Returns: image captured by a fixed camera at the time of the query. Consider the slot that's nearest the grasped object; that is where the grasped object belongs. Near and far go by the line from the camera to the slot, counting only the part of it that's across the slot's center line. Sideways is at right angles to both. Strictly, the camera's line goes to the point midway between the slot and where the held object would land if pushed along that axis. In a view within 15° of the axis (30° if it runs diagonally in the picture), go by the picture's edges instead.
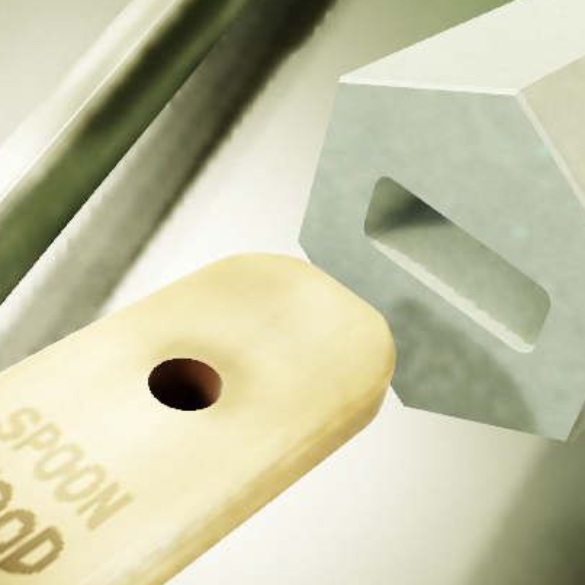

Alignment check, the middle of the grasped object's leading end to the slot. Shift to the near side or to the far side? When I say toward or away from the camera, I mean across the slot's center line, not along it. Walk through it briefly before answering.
Leading end at [343, 308], slot at [454, 264]
Gap along the axis ≈ 12.7 mm
Pushed straight in, it lands at [423, 258]
Its miss has a component of 22.1 px to the far side
Scale that way ≈ 6.6 px/mm
Offset = 22.1 / 6.6 = 3.3 mm
So: Near side
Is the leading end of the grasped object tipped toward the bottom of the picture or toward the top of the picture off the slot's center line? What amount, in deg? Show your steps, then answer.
Leading end at [343, 308]
30 mm back along its center line: [104, 463]
If it were straight, that would be at [102, 461]
The difference has a component of 3.2 px toward the bottom of the picture
At about 12.19 px/mm, that's 3.2 / 12.19 = 0.3 mm
Its rear end leans asin(0.3 / 30) = 1° that way, so its leading end points toward the top of the picture
So: Up, 1 deg
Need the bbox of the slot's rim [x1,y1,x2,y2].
[359, 169, 555, 360]
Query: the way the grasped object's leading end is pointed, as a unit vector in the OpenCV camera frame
[0.48, -0.41, 0.78]
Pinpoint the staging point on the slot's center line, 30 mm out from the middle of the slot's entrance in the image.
[249, 399]
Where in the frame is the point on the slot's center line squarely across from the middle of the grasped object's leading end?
[375, 316]
